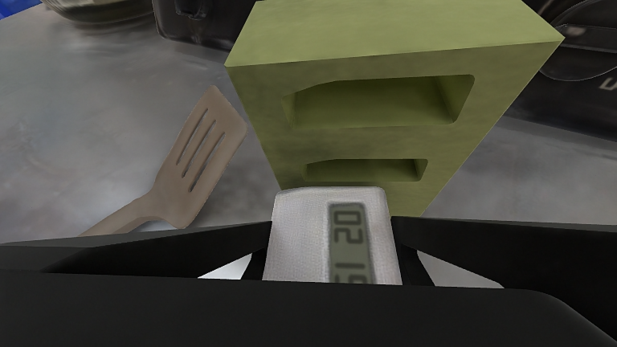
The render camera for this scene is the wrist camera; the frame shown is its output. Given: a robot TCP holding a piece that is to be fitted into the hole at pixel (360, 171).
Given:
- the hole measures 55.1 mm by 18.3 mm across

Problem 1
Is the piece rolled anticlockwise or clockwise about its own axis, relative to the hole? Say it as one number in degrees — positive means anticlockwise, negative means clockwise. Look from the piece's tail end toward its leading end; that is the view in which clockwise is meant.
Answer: 0
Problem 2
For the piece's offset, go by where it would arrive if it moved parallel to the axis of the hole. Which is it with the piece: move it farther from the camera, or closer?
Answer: Move it closer to the camera, 15 mm.
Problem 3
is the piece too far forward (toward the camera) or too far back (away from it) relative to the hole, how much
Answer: too far back, 15 mm
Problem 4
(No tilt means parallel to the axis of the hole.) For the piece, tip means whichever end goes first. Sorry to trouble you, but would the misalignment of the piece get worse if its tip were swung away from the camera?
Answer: Yes
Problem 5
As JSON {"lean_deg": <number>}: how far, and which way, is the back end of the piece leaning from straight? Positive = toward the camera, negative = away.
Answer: {"lean_deg": 4}
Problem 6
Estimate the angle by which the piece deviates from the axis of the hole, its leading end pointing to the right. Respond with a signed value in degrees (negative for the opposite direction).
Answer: -1
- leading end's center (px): (329, 193)
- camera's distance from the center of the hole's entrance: 9.9 cm
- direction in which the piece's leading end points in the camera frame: [0.06, -0.79, 0.61]
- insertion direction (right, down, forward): [0.07, -0.84, 0.55]
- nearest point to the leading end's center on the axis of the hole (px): (360, 177)
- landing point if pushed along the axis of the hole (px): (329, 187)
